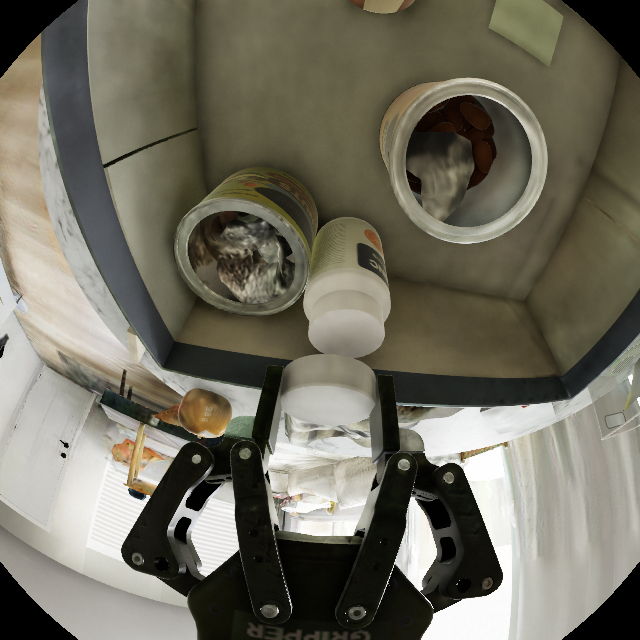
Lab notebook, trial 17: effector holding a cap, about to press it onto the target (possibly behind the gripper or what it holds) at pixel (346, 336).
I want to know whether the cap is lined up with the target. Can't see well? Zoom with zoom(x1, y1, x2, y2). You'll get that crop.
zoom(240, 240, 420, 420)
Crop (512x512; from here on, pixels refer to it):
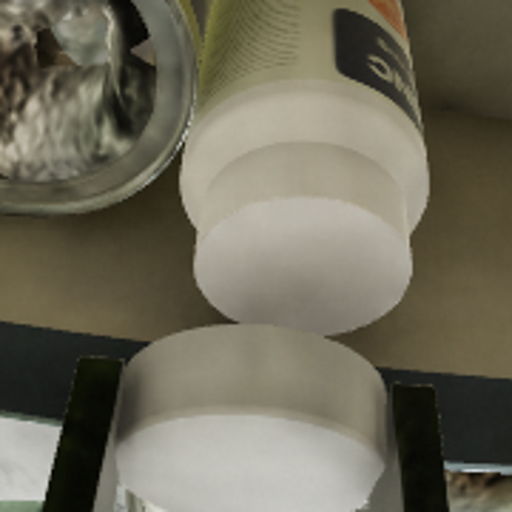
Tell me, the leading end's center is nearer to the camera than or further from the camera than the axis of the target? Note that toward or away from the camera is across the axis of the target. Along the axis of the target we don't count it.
Further
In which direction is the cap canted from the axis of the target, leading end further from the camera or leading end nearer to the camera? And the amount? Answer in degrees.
Nearer, 1 deg
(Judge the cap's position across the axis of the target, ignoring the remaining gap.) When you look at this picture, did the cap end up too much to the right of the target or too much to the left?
left
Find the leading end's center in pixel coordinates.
(252, 399)
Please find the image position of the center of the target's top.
(302, 274)
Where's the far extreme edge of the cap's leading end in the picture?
(252, 457)
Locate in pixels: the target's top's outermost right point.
(411, 279)
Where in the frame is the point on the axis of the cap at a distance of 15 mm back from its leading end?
(247, 476)
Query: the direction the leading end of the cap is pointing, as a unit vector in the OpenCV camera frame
[0.08, -0.73, 0.67]
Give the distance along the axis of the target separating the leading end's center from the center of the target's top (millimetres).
23 mm
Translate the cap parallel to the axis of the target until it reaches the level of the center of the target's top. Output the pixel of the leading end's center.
(260, 297)
